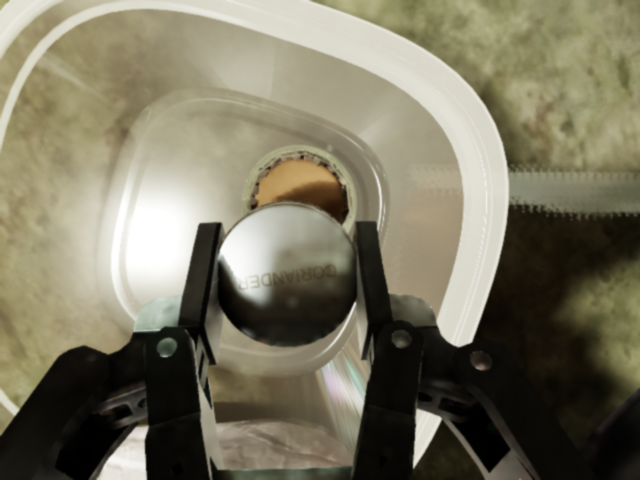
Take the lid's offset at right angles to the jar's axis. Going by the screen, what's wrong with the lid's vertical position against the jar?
It's low
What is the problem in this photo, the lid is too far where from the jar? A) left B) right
A
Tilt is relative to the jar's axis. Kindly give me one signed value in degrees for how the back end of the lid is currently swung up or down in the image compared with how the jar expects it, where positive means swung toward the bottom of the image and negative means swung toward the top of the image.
-4°
